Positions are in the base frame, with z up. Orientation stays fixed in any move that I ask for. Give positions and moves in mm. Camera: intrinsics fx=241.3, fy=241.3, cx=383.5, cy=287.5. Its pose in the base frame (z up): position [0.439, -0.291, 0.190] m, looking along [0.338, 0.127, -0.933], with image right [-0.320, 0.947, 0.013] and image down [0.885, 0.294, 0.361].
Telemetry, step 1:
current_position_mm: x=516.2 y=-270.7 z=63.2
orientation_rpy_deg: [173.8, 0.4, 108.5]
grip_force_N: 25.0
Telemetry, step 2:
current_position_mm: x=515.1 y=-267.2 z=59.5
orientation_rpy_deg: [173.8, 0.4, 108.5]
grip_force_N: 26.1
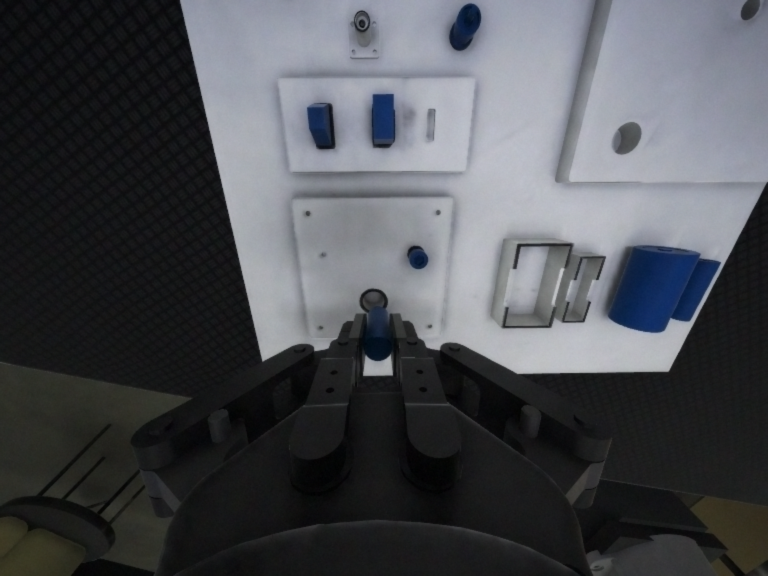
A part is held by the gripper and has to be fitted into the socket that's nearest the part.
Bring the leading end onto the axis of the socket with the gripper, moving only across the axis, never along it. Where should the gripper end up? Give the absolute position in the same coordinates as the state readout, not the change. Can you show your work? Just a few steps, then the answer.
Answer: Now at x=515.1 y=-267.2 z=59.5
Move by x=-4.0 y=-5.3 z=0.0
x: 515.1 - 4.0 = 511.1
y: -267.2 - 5.3 = -272.5
z: 59.5 + 0.0 = 59.5
Answer: x=511.1 y=-272.5 z=59.5

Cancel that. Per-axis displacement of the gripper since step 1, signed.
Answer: x=-1.1 y=3.5 z=-3.7
